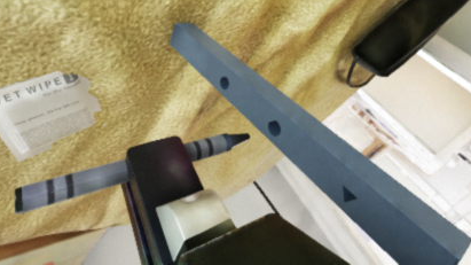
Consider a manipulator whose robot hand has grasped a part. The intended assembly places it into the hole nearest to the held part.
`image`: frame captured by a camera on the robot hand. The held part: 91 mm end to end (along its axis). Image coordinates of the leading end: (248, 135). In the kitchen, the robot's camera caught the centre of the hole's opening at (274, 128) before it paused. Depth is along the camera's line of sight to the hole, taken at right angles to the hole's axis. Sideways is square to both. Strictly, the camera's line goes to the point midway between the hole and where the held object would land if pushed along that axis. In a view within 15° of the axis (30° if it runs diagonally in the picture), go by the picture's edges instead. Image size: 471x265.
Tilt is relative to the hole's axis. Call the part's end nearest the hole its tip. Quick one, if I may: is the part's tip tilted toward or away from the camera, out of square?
Toward
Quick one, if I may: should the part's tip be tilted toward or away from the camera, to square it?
Away
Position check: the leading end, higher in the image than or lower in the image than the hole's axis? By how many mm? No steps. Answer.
0.1 mm lower
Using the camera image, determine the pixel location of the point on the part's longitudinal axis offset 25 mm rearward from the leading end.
(201, 149)
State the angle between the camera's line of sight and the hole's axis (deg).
42
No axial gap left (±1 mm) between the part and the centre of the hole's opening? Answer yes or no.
No
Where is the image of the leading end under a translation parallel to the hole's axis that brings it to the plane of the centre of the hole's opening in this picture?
(274, 128)
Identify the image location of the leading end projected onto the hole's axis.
(248, 135)
